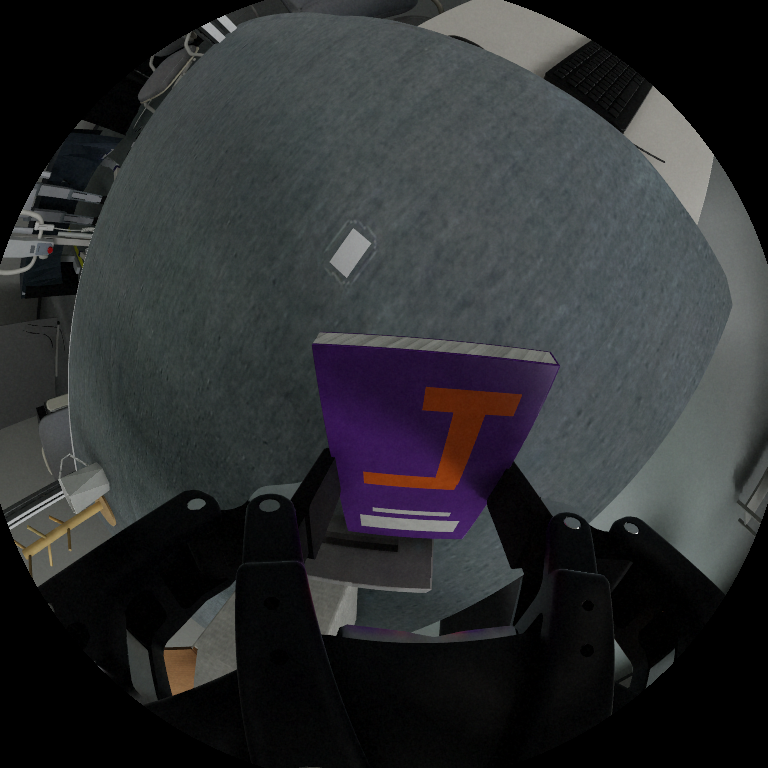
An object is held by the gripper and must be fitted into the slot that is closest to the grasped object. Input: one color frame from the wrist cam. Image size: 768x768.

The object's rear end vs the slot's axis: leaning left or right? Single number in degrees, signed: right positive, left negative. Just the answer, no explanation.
3
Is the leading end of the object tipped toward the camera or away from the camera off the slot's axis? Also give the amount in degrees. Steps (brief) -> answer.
Leading end at (406, 531)
50 mm back along its center line: (416, 485)
If it were straight, that would be at (412, 495)
The difference has a component of 9.2 px away from the camera
At about 2.33 px/mm, that's 9.2 / 2.33 = 3.9 mm
Its rear end leans asin(3.9 / 50) = 4° that way, so its leading end points toward the camera
Answer: toward, 4°
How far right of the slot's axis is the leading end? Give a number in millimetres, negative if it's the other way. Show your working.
Leading end at (406, 531), slot at (342, 539)
Gap along the axis ≈ 7.7 mm
Pushed straight in, it lands at (405, 535)
Its miss has a component of 62.8 px right
Scale that way ≈ 1.79 px/mm
Offset = 62.8 / 1.79 = 35.1 mm
Answer: 35.1
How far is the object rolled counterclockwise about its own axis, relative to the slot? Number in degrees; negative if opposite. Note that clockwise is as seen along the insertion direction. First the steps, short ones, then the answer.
Across its leading end, its midline runs from (348, 525) to (462, 533)
Matched to the slot, that would run from (348, 525) to (462, 533)
So it's rolled about 0°
Answer: 0
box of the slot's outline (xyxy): [289, 524, 398, 552]
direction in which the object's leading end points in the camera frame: [-0.02, 0.79, 0.62]
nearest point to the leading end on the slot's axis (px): (340, 536)
